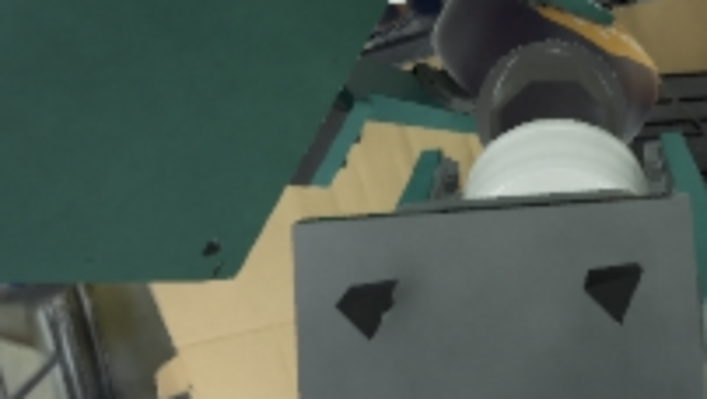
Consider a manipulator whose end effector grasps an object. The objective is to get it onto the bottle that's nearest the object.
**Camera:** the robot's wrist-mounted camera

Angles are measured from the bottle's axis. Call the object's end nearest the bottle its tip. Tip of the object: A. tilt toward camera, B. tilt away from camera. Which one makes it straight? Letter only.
B
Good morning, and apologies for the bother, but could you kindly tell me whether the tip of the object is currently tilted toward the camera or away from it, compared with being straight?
Toward
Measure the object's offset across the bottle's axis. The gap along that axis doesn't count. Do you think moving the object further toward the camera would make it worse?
No
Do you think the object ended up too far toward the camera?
No
